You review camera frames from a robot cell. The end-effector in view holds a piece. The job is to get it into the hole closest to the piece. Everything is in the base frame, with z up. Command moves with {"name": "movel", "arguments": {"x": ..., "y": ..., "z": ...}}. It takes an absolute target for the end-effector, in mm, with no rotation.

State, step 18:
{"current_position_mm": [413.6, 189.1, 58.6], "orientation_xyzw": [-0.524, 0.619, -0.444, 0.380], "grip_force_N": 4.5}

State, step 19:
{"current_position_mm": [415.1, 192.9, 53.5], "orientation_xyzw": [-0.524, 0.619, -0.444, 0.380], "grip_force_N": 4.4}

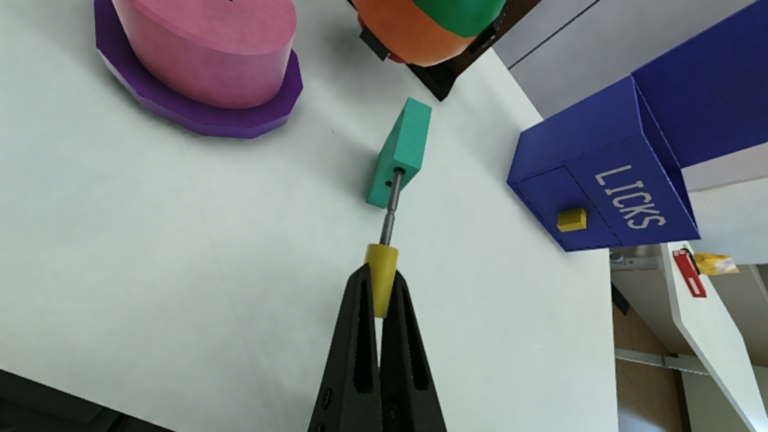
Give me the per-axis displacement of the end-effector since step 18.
[1.5, 3.8, -5.1]
